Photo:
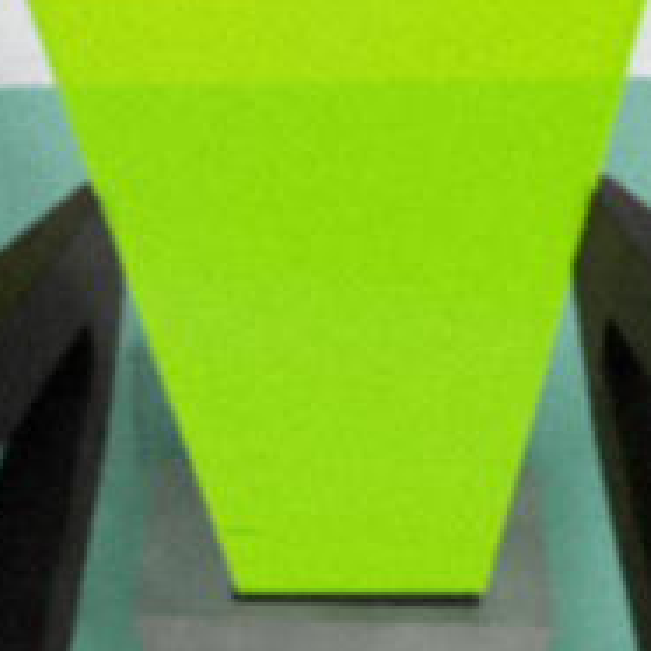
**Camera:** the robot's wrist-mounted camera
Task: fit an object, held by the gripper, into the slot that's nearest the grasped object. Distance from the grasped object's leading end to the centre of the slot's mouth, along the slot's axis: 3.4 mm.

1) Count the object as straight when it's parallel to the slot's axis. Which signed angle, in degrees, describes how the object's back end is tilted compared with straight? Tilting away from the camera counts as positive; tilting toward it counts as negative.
-6°
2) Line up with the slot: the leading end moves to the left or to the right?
left
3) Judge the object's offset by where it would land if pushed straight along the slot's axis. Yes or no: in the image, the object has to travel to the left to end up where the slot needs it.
Yes
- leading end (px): (360, 585)
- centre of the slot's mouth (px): (355, 595)
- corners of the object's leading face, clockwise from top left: (240, 578), (481, 577), (483, 593), (239, 593)
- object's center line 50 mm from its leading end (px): (357, 505)
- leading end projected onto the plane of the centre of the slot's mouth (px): (360, 592)
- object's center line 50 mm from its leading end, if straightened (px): (361, 471)
